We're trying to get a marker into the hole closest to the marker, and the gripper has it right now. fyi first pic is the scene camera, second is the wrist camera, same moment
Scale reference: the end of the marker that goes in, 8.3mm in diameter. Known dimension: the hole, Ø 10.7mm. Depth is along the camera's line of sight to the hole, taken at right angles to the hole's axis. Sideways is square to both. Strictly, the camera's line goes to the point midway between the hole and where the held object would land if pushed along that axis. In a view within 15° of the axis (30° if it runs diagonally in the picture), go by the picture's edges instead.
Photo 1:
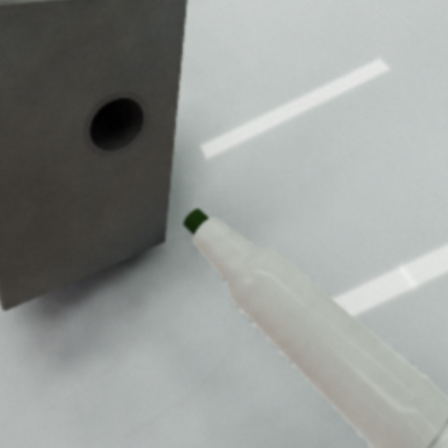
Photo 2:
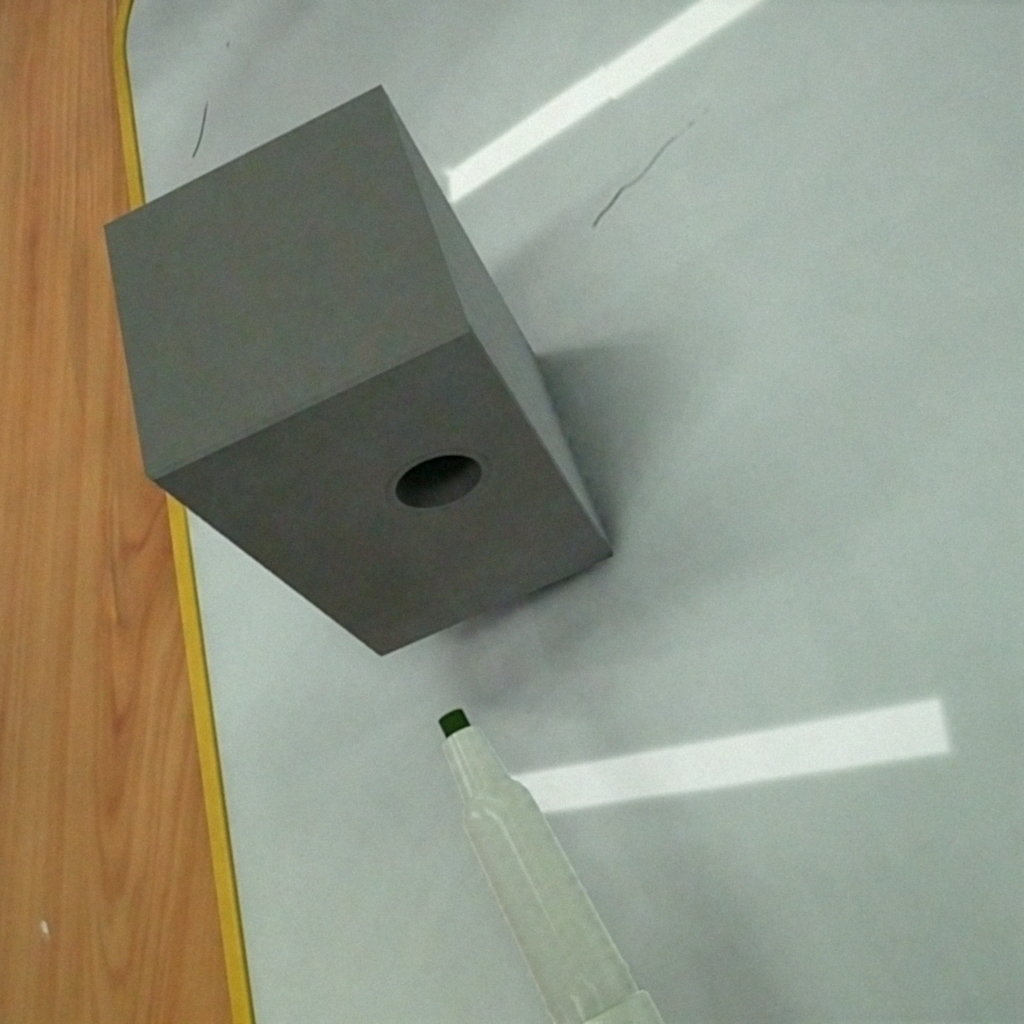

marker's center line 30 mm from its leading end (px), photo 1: (400, 412)
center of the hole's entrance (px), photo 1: (117, 125)
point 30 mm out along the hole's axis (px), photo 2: (510, 706)
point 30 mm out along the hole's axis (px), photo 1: (219, 226)
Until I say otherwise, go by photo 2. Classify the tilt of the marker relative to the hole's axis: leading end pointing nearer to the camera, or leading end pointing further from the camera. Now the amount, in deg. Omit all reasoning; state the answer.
nearer, 5 degrees
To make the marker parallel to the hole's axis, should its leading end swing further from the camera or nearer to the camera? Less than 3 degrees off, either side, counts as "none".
further
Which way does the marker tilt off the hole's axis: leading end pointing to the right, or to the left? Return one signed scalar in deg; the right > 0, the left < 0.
-10
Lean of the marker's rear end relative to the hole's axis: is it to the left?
no
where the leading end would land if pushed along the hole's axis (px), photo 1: (88, 110)
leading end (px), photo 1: (191, 217)
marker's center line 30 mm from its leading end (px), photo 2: (587, 988)
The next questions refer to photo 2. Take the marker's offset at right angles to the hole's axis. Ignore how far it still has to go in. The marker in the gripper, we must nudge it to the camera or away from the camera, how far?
Away from the camera, 3 mm.
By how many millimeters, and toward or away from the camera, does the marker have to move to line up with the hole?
3 mm away from the camera.
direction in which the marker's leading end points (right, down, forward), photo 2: [-0.45, -0.79, 0.41]
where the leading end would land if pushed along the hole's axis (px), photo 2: (383, 484)
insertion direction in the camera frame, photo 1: [-0.58, -0.52, 0.62]
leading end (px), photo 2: (450, 715)
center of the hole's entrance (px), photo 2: (438, 482)
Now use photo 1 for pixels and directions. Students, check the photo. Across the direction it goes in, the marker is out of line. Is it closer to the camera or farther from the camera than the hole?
Closer
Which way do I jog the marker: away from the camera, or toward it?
away
